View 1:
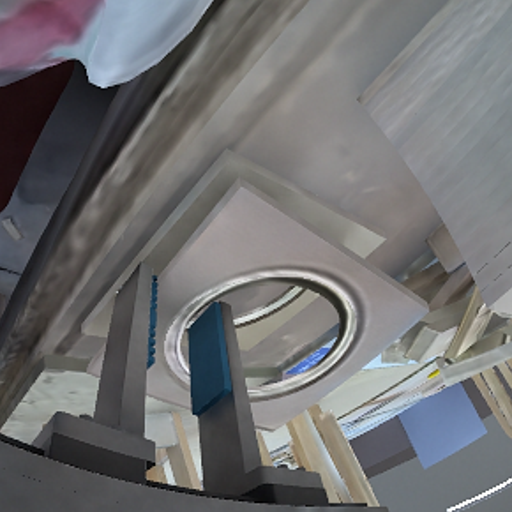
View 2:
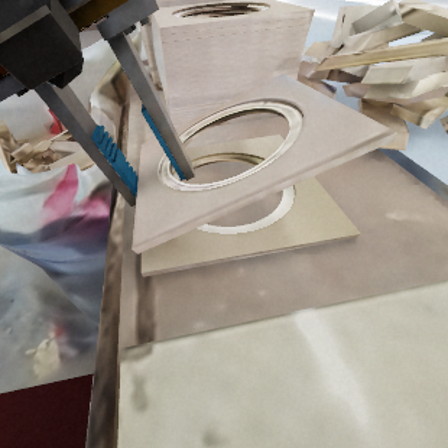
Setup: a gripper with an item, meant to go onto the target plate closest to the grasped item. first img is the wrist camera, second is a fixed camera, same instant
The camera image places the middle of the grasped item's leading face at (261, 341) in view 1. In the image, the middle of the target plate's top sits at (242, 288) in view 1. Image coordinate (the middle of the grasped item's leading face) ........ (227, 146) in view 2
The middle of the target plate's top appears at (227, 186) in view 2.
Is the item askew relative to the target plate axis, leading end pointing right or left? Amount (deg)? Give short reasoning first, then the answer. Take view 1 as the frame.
Leading end at (261, 341)
10 mm back along its center line: (265, 357)
If it were straight, that would be at (268, 359)
The difference has a component of 2.7 px left
At about 2.16 px/mm, that's 2.7 / 2.16 = 1.2 mm
Its back end leans asin(1.2 / 10) = 7° that way, so its leading end points right
=> right, 7°

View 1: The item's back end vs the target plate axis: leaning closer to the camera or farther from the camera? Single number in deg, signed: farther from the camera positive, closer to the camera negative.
-19
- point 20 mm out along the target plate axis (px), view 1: (255, 320)
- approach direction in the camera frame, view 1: [-0.30, -0.69, 0.66]
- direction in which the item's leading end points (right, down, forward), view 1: [-0.10, -0.50, 0.86]
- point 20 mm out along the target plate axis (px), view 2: (227, 161)
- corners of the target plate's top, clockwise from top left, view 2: (140, 154), (279, 134), (362, 234), (140, 273)
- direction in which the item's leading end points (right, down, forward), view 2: [0.40, 0.69, 0.60]
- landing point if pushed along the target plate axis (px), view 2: (227, 186)
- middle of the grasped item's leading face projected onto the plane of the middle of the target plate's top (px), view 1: (240, 289)
